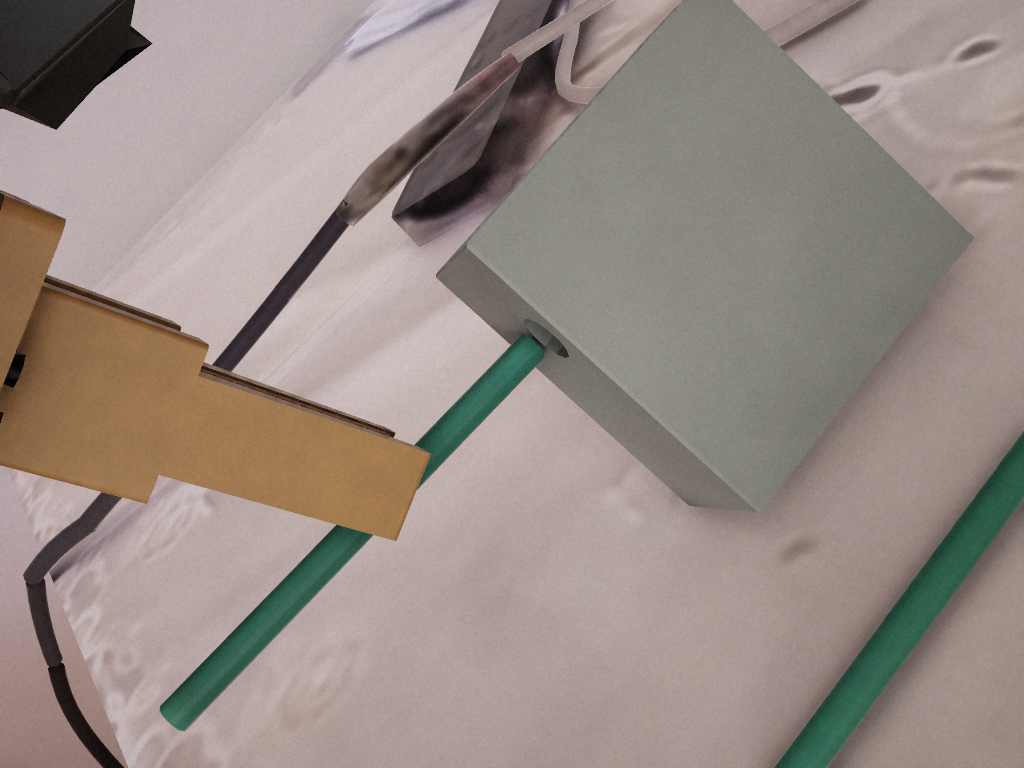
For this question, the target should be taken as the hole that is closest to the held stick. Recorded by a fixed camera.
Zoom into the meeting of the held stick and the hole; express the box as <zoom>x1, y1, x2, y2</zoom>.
<zoom>410, 310, 610, 510</zoom>
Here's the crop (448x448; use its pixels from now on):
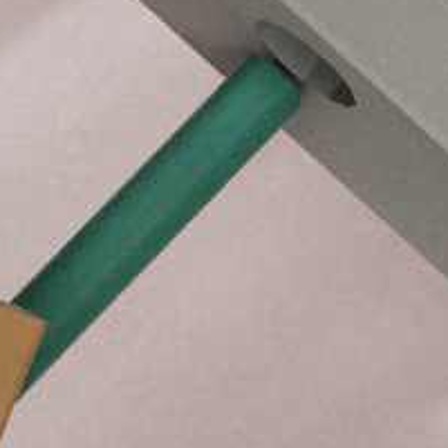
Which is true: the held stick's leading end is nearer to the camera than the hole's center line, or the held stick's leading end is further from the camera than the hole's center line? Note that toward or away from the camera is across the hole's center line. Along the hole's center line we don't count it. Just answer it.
Further
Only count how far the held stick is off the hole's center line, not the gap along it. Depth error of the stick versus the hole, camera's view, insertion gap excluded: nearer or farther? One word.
farther
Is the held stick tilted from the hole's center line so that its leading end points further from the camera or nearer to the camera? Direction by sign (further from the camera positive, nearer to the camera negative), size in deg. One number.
1
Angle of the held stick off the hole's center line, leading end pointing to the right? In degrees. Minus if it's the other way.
3
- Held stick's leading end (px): (277, 77)
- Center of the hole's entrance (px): (305, 63)
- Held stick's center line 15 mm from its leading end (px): (126, 234)
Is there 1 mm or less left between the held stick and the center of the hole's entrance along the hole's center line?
Yes
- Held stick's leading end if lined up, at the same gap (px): (301, 67)
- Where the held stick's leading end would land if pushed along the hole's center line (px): (281, 73)
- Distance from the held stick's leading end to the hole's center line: 7 mm
